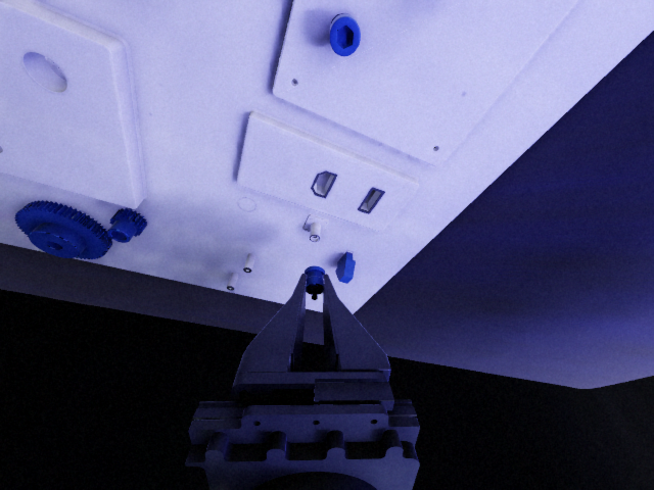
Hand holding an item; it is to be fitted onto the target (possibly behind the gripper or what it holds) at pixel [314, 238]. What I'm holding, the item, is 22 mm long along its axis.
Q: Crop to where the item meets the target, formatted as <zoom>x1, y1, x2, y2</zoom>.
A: <zoom>280, 180, 400, 300</zoom>
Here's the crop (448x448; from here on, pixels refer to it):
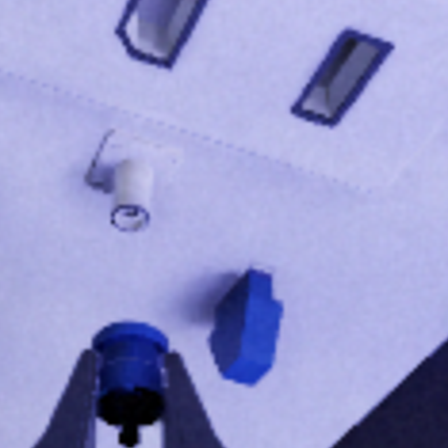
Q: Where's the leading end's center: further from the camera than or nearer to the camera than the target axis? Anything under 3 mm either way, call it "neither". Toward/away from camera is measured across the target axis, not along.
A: neither
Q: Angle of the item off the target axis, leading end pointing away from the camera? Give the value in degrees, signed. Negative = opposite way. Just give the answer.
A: +2
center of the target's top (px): (130, 219)
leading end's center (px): (130, 343)
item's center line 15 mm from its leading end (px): (128, 409)
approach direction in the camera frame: [0.02, -0.74, 0.67]
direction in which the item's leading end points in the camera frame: [-0.01, -0.72, 0.70]
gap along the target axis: 33.9 mm
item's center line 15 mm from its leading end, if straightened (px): (126, 411)
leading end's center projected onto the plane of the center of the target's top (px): (137, 215)
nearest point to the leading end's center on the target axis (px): (121, 348)
